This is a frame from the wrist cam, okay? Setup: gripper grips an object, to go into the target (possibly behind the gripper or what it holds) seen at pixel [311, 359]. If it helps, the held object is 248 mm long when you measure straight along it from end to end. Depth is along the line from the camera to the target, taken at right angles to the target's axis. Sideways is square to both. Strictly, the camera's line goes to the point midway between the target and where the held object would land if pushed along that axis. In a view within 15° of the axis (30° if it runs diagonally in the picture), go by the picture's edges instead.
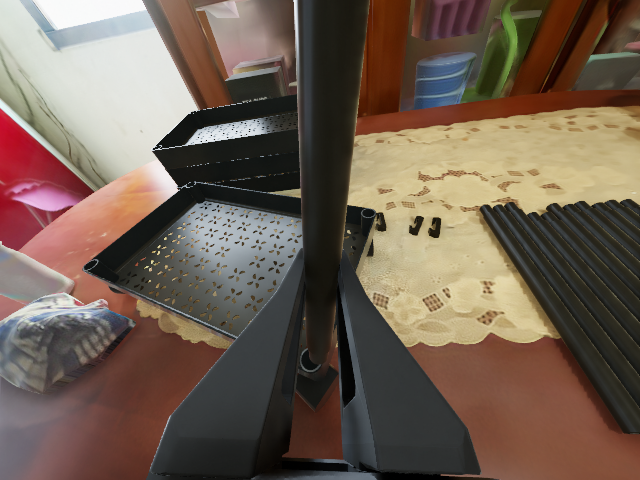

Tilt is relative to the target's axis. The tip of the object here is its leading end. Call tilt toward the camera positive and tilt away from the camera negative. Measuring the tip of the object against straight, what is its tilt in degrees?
+3°
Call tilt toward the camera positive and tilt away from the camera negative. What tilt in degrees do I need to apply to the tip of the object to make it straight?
-3°
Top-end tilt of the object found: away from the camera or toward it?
The top end is tilted 3° away from the camera.
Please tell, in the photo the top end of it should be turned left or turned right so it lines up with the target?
left
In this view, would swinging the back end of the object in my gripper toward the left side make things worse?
No
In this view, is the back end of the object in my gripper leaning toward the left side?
No
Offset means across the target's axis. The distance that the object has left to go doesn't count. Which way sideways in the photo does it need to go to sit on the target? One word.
left
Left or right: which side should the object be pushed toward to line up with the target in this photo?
left
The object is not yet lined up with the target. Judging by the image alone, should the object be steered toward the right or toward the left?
Toward the left
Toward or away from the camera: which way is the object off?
Toward the camera
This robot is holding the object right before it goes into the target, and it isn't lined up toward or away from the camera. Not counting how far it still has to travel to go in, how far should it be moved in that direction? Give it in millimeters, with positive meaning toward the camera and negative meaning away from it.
-4.7 mm
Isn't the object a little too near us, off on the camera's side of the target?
Yes
